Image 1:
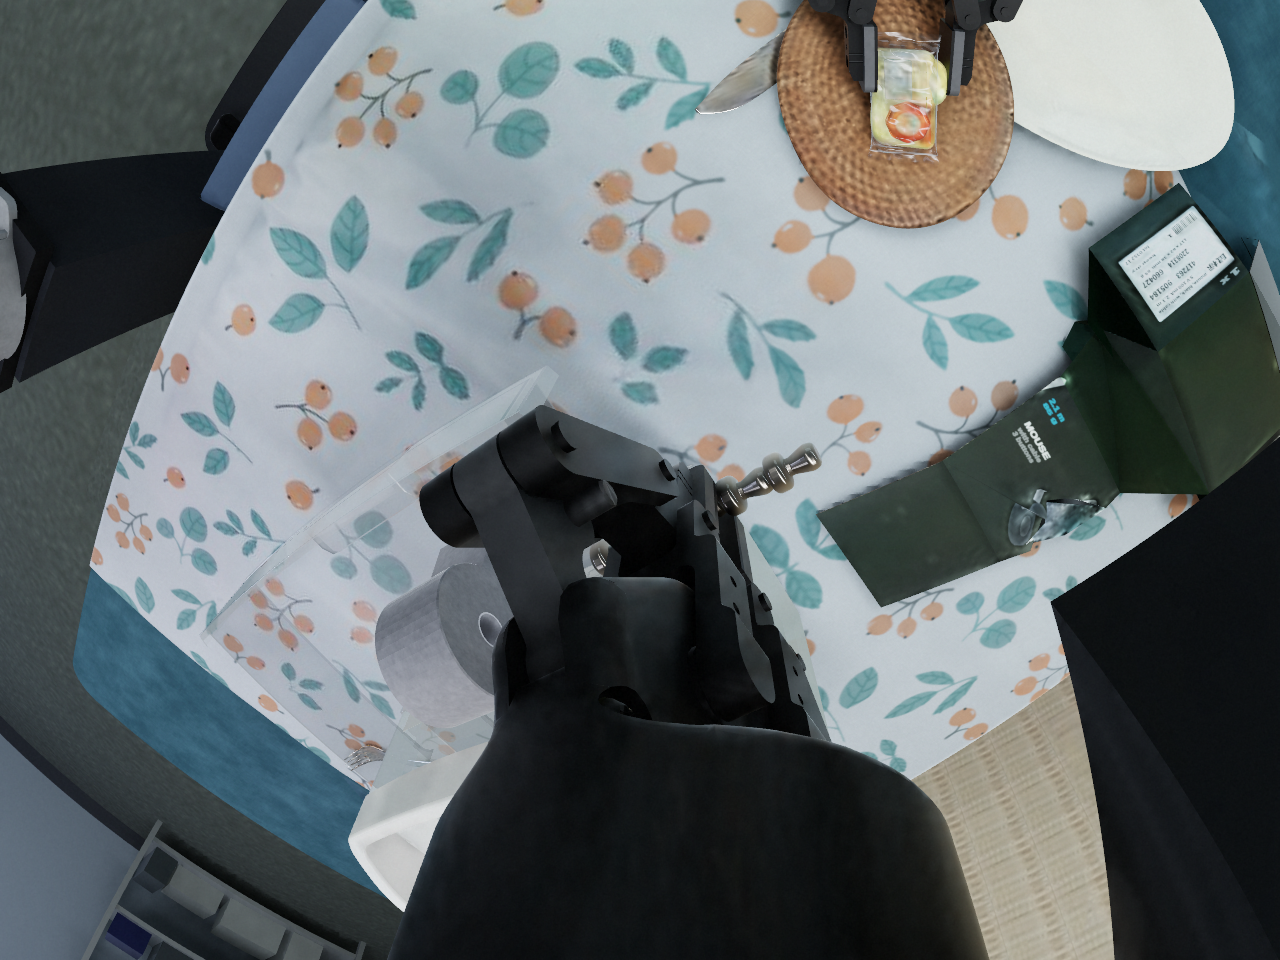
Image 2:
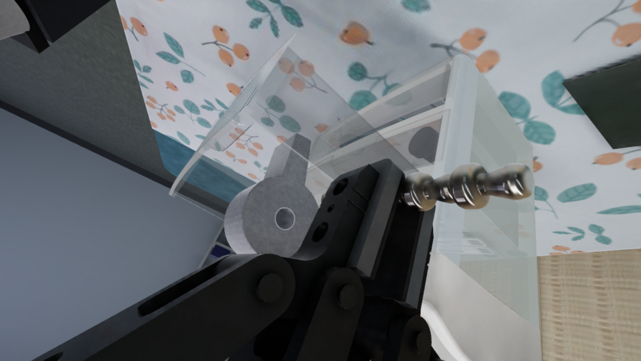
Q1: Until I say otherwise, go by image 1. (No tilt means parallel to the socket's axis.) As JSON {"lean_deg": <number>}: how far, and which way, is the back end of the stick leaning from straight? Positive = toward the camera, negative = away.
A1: {"lean_deg": 7}
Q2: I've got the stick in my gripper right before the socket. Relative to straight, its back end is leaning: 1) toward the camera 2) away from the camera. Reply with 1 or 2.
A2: 1
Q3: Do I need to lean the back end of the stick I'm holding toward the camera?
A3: No.
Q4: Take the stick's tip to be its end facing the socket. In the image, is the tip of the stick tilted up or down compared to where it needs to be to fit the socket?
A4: up
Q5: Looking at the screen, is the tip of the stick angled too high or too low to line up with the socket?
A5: Too high
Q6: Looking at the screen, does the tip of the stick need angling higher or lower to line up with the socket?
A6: Lower
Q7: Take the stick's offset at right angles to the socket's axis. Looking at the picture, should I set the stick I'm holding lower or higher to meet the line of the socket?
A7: lower
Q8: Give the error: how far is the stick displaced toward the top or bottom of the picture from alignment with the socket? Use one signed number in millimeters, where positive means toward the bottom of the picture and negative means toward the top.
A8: -4 mm
